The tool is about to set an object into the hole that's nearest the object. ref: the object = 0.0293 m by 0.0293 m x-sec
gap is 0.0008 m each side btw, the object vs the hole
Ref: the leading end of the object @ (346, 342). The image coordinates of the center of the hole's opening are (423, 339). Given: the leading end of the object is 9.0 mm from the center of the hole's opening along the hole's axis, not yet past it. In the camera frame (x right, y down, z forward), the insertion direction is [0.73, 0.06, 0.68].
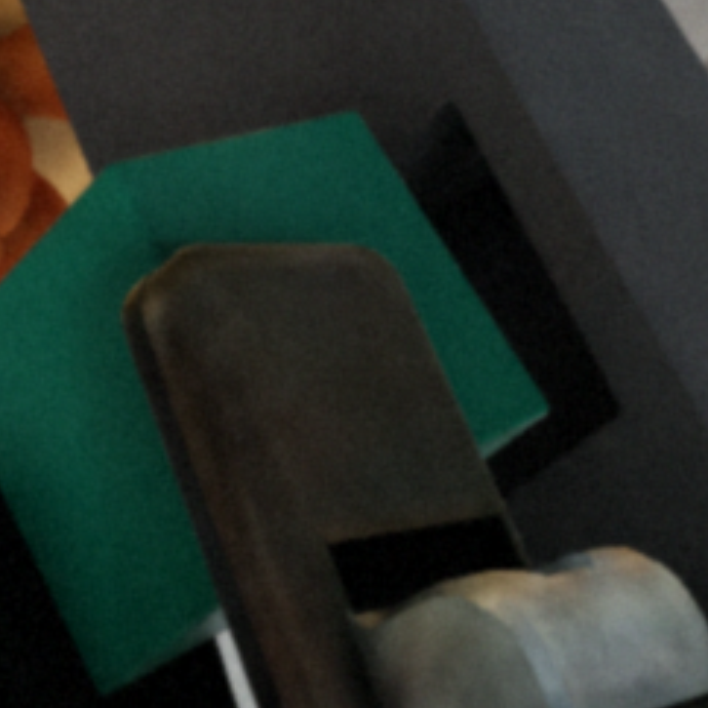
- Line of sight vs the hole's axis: 43°
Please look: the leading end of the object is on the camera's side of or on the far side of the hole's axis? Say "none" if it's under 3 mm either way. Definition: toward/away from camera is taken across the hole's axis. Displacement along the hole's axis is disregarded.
none
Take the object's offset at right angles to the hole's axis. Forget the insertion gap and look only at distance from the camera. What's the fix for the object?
Move it toward the camera.
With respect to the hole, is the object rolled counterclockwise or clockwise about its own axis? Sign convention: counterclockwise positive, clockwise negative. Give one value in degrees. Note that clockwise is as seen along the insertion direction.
-1
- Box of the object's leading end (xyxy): [171, 106, 555, 570]
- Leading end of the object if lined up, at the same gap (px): (352, 349)
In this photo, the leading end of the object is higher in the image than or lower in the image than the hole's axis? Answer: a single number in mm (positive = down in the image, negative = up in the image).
-0.6
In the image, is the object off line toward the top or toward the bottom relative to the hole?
Toward the top
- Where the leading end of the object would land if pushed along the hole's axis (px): (417, 333)
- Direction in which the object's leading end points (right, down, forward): [0.63, -0.07, 0.77]
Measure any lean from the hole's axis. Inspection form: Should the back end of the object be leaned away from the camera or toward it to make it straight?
The back end should be leaned 5° away from the camera.
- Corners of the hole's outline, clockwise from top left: (262, 281), (452, 97), (623, 411), (394, 579)
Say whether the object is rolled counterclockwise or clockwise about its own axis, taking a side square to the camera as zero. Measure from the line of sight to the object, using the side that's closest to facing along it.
Counterclockwise
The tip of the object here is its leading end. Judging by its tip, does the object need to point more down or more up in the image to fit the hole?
down
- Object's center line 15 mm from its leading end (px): (230, 387)
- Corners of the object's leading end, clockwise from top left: (171, 287), (357, 106), (555, 408), (335, 570)
